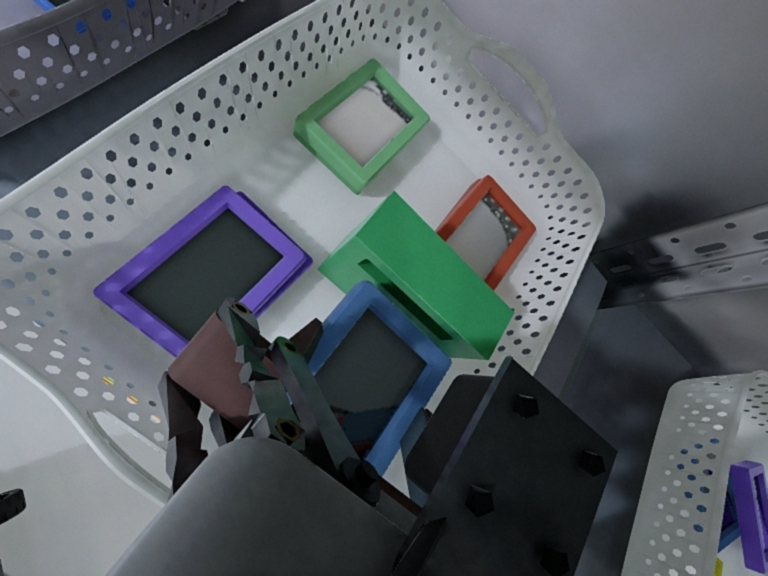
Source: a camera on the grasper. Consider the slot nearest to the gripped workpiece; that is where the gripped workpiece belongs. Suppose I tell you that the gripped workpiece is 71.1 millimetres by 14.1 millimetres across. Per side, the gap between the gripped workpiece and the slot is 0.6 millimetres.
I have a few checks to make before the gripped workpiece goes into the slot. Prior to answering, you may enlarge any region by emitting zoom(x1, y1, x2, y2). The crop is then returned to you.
zoom(320, 190, 560, 430)
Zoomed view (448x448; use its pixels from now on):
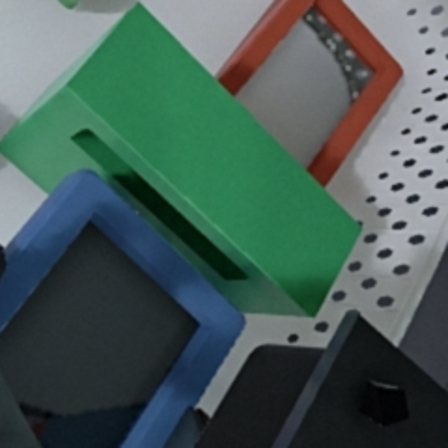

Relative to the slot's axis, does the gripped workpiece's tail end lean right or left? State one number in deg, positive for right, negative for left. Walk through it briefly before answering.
Leading end at (163, 245)
50 mm back along its center line: (62, 385)
If it were straight, that would be at (65, 387)
The difference has a component of 4.1 px left
At about 3.69 px/mm, that's 4.1 / 3.69 = 1.1 mm
Its tail end leans asin(1.1 / 50) = 1° that way, so its leading end points right
Final answer: -1

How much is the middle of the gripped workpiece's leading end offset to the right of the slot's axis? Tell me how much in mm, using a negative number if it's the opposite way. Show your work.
Leading end at (163, 245), slot at (161, 209)
Gap along the axis ≈ 11.4 mm
Pushed straight in, it lands at (183, 216)
Its miss has a component of 22.2 px right
Scale that way ≈ 3.2 px/mm
Offset = 22.2 / 3.2 = 6.9 mm
Final answer: 6.9

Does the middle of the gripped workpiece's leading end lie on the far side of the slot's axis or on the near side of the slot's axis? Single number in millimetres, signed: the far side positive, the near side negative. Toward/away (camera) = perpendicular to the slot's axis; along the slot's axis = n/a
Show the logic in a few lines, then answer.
Leading end at (163, 245), slot at (161, 209)
Gap along the axis ≈ 11.4 mm
Pushed straight in, it lands at (183, 216)
Its miss has a component of 6.0 px to the near side
Scale that way ≈ 1.23 px/mm
Offset = 6.0 / 1.23 = 4.9 mm
Final answer: -4.9

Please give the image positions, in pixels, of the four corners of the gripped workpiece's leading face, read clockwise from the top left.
(72, 169), (90, 162), (252, 319), (226, 316)

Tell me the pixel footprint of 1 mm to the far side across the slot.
1.2

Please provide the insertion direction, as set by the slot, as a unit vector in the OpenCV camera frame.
[0.56, -0.74, 0.38]

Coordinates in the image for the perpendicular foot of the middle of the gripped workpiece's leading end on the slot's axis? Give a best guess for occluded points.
(141, 236)

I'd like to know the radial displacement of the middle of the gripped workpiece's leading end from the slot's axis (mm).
8.5
